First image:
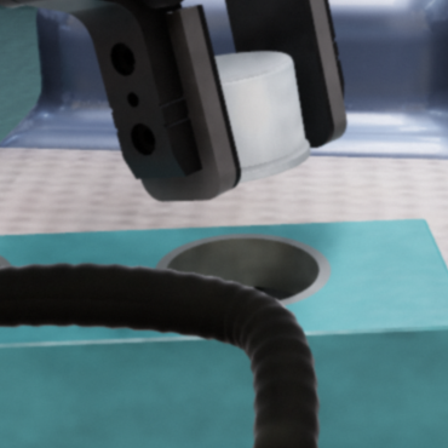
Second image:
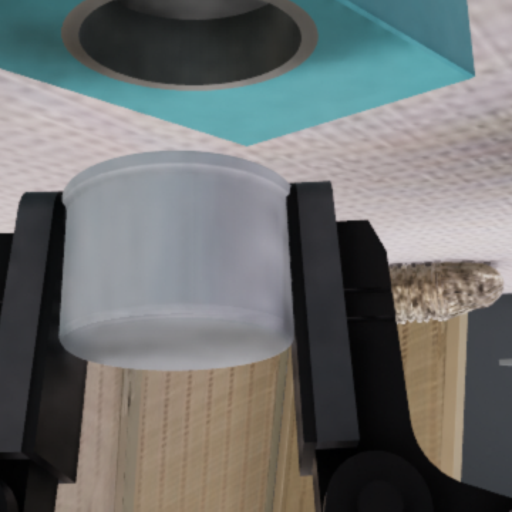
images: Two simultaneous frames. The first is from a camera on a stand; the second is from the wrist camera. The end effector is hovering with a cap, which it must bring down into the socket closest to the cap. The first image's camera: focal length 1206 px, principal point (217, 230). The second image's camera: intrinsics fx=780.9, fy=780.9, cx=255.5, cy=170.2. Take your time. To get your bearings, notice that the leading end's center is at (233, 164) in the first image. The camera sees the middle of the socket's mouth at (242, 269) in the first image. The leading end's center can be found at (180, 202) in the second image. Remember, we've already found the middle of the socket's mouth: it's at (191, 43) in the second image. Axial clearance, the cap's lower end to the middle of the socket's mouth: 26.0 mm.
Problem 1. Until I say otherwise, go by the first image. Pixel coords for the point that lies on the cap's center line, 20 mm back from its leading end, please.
(218, 74)

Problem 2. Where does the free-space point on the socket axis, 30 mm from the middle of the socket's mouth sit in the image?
(238, 145)

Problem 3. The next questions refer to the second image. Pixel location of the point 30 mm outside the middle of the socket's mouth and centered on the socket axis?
(191, 229)

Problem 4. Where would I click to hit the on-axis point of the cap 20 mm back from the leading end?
(178, 336)

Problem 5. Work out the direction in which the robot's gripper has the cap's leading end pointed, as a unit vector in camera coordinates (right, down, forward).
[-0.03, -0.90, 0.44]

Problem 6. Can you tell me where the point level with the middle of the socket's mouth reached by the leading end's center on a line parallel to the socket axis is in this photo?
(181, 41)

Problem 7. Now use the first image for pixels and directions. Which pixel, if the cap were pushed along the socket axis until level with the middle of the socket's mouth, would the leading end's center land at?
(236, 271)

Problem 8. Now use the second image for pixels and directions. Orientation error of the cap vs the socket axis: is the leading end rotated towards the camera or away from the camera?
Away

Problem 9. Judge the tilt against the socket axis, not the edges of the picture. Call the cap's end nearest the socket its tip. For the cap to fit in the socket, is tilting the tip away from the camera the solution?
No

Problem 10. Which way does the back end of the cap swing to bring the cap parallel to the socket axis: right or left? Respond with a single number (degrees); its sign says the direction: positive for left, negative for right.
-0.3
